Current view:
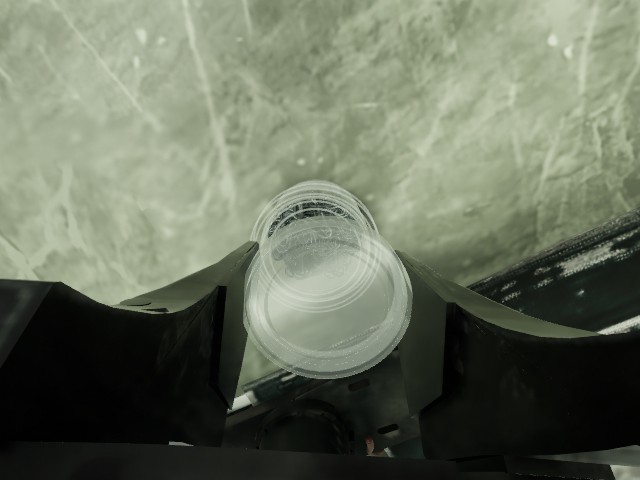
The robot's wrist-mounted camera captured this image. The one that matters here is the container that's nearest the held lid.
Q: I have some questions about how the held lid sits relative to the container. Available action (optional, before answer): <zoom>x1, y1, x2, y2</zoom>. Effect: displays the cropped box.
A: <zoom>190, 130, 420, 360</zoom>
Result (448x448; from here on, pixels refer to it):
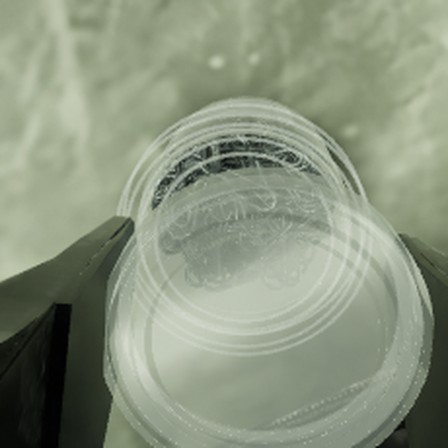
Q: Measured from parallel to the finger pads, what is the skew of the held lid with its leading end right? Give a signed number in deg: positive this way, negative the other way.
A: 0
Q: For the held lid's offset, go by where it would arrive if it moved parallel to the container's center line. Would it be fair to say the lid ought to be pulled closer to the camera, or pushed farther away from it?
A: pulled
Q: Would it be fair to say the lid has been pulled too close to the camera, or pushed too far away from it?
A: pushed
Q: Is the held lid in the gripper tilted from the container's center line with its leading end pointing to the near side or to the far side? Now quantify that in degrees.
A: 0 degrees
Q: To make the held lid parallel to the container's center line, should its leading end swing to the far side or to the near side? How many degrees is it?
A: 0 degrees
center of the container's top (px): (243, 241)
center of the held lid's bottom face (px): (264, 315)
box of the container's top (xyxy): [138, 137, 350, 336]
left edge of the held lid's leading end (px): (110, 316)
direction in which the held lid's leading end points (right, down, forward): [0.00, -0.30, 0.95]
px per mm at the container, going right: 4.4
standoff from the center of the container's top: 27.9 mm
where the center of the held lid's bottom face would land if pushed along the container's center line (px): (262, 261)
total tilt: 0 degrees
